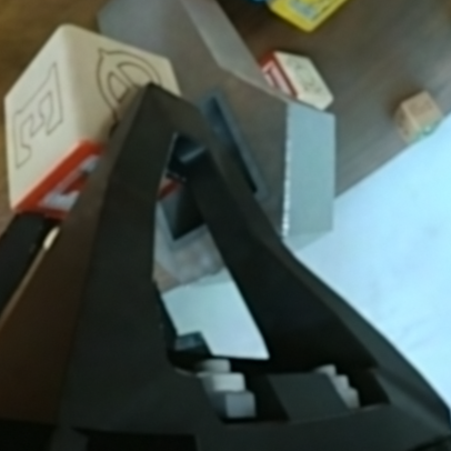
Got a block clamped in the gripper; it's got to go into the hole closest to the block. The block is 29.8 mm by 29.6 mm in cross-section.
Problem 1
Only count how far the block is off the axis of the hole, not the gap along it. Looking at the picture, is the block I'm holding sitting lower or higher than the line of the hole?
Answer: higher
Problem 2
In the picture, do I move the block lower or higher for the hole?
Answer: Move it lower in the picture.
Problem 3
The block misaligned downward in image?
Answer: No
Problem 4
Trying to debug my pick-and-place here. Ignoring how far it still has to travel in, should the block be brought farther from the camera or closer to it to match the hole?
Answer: Farther
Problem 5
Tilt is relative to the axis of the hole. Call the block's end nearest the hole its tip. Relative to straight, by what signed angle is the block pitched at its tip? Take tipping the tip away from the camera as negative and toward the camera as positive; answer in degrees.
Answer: +8°
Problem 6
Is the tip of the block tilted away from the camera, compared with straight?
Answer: No
